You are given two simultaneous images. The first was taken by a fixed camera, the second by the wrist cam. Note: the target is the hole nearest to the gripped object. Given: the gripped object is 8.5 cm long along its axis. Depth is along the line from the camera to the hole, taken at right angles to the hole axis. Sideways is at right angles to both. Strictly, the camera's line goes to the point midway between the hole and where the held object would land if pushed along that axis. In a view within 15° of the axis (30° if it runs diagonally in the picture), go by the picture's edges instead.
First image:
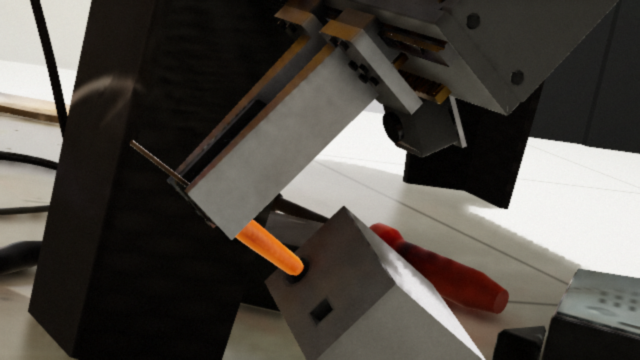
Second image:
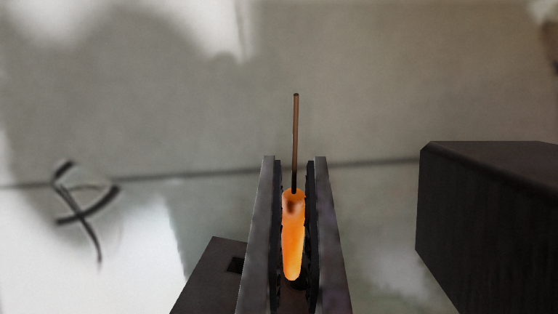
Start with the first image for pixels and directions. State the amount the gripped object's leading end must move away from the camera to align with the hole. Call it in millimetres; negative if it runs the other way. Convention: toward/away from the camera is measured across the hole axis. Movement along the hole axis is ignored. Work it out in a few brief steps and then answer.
The first image: leading end at [298, 269], hole at [297, 270]
The second image: leading end at [291, 275], hole at [301, 278]
Let g be the gap along the axis, d the offset away from the first image's camera, and s the offset downward in the first image
s ≈ -0.5 mm
In the first image it looks -0.1 mm out along the axis: 0.83 g + 0.55 d = -0.1
In the second image it looks -4.0 mm across the axis (right is positive): 0.99 d + 0.11 s = -4.0
Solving: g = 2.5 mm, d = -4.0 mm
So: 4.0
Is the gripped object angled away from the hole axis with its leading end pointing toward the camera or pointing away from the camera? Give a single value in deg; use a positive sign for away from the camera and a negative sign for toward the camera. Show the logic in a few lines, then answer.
If it were straight, the gripped object would be seen about 56° from end-on
It's seen about 60° from end-on
Its back end leans 60 - 56 = 4° away from the camera, so its leading end points toward the camera
So: -4
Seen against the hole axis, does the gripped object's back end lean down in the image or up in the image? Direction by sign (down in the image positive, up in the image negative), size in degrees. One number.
2
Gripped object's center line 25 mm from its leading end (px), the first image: [251, 233]
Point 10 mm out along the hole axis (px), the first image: [280, 256]
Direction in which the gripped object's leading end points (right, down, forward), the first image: [0.69, 0.55, 0.47]
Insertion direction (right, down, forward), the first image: [0.63, 0.56, 0.53]
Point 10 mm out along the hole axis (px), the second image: [300, 263]
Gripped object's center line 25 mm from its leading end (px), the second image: [292, 234]
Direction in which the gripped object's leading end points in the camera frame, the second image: [0.00, 0.82, 0.57]
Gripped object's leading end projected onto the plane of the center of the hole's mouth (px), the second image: [292, 279]
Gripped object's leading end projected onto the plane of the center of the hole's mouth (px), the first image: [303, 273]
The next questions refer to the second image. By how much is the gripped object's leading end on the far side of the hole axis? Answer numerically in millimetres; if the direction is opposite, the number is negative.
0.0
